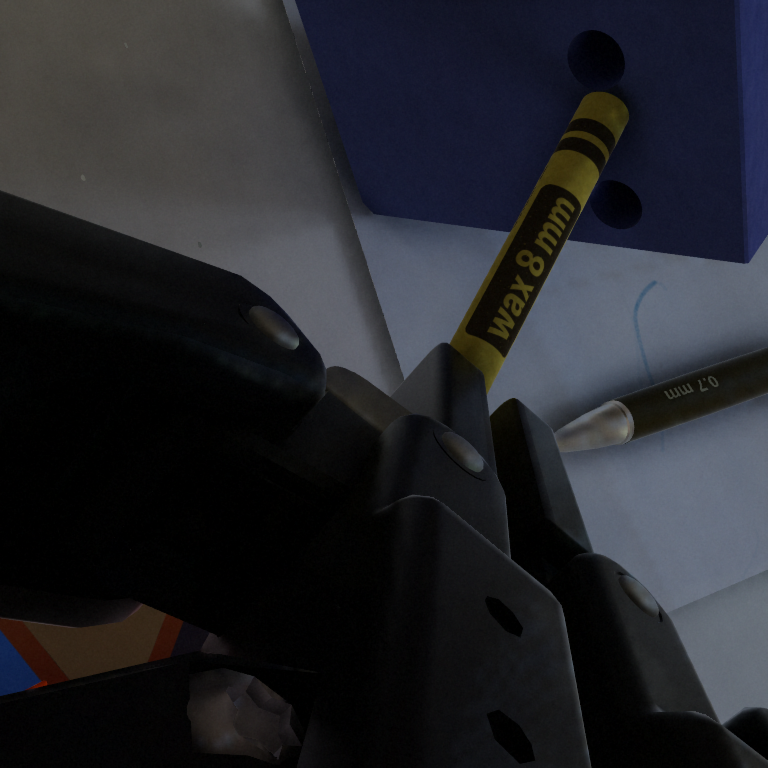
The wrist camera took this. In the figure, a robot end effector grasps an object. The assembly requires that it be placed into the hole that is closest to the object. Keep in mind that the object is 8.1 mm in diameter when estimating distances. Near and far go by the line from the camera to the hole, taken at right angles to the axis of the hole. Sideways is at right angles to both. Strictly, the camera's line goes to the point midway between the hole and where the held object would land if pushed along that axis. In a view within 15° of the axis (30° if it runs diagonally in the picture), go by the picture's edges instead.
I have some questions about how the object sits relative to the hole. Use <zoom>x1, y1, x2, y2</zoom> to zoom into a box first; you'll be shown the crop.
<zoom>488, 0, 768, 280</zoom>
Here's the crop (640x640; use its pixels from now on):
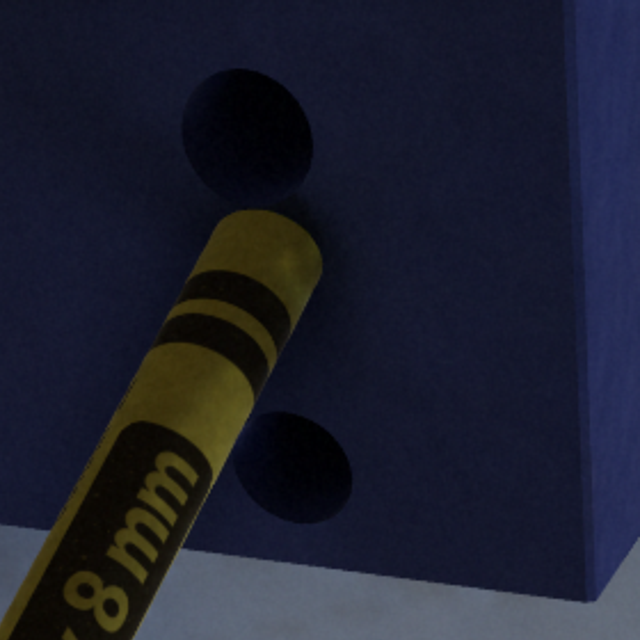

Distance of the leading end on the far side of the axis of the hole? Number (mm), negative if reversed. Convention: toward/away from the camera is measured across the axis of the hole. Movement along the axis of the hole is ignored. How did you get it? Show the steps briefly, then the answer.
Leading end at [269, 249], hole at [246, 139]
Gap along the axis ≈ 1.6 mm
Pushed straight in, it lands at [279, 239]
Its miss has a component of 44.7 px away from the camera
Scale that way ≈ 12.31 px/mm
Offset = 44.7 / 12.31 = 3.6 mm
Final answer: 3.6

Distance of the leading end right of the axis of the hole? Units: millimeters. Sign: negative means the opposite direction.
6.6

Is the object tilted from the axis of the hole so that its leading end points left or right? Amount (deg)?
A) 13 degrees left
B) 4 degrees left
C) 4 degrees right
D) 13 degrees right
A

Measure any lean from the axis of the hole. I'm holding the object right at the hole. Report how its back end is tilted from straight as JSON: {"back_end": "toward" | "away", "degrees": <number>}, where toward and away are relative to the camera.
{"back_end": "away", "degrees": 10}

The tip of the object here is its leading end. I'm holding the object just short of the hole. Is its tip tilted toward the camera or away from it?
Toward the camera.
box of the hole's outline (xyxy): [181, 68, 312, 206]
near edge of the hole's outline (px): [290, 92]
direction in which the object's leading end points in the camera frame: [0.46, -0.82, 0.33]
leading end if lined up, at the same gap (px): [235, 149]
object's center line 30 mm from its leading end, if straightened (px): [49, 477]
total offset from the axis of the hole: 7.5 mm
